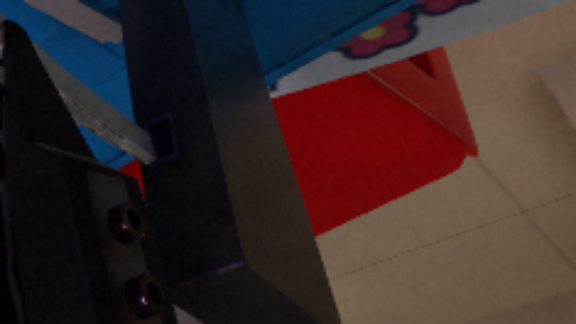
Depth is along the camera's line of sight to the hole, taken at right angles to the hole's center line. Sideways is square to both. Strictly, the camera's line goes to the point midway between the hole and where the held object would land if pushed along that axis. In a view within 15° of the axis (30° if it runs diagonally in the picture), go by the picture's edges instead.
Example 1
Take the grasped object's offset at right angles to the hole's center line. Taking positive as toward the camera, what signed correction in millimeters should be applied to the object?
-1.9 mm
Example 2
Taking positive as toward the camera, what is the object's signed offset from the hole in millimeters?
+1.9 mm
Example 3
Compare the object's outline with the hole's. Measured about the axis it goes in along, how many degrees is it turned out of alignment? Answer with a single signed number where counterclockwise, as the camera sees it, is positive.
+9 degrees
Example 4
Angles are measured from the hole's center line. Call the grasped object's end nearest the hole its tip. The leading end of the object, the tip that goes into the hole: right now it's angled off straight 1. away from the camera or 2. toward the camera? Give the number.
2
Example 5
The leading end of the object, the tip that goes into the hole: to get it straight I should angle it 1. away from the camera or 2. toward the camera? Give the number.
1
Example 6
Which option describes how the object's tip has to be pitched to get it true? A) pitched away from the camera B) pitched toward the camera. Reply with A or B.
A
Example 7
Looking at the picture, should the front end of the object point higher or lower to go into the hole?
lower
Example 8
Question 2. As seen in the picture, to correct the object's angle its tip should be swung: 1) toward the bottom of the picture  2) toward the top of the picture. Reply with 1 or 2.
1
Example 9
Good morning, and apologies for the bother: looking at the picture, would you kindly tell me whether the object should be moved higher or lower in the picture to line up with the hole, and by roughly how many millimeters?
Higher, by 3.6 mm
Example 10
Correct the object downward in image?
No
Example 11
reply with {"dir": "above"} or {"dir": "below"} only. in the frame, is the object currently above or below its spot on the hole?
{"dir": "below"}
